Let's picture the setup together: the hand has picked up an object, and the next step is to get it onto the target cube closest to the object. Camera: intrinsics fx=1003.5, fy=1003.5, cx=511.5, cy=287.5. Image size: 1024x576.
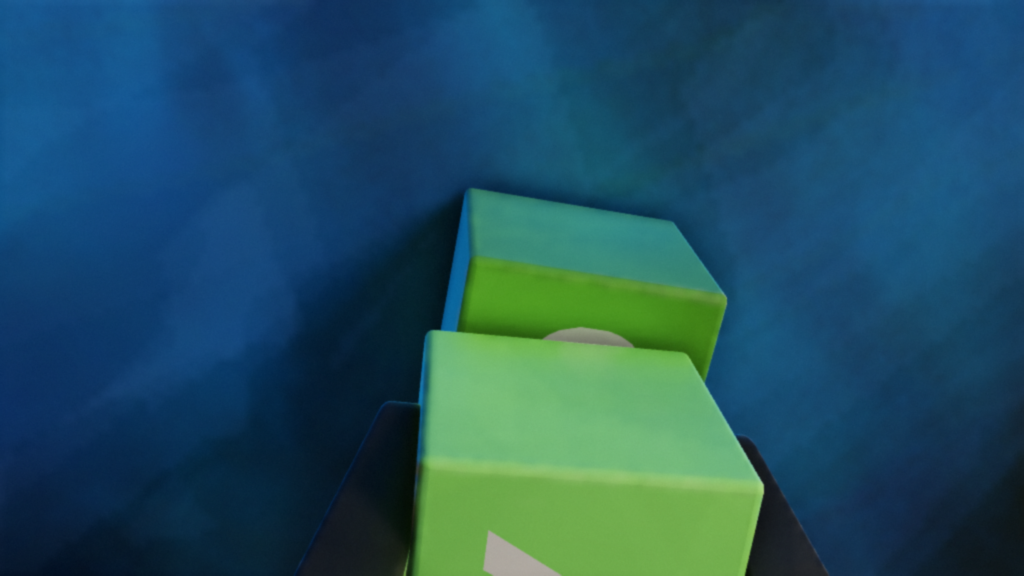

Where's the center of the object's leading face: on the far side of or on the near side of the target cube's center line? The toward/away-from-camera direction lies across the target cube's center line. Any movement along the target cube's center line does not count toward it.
far side
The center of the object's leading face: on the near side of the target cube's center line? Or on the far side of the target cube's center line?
far side
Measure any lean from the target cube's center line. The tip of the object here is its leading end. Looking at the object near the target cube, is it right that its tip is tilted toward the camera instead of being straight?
No
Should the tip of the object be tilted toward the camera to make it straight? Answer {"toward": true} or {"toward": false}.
{"toward": true}
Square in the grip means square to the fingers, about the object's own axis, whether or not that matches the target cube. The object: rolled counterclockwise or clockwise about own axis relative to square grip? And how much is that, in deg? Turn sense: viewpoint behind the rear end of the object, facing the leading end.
1 deg counterclockwise
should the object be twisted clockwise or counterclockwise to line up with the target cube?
clockwise
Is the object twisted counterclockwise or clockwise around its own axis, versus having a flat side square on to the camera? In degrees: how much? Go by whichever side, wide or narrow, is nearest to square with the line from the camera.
17 deg clockwise
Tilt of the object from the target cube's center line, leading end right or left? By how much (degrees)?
1 deg left
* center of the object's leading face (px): (541, 456)
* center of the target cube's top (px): (575, 396)
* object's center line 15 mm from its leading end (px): (555, 527)
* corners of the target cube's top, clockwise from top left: (469, 255), (732, 297), (669, 522), (426, 490)
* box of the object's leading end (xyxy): [402, 326, 688, 573]
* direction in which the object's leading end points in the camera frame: [-0.06, -0.33, 0.94]
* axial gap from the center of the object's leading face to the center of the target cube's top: 1.7 mm
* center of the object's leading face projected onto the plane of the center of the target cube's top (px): (540, 449)
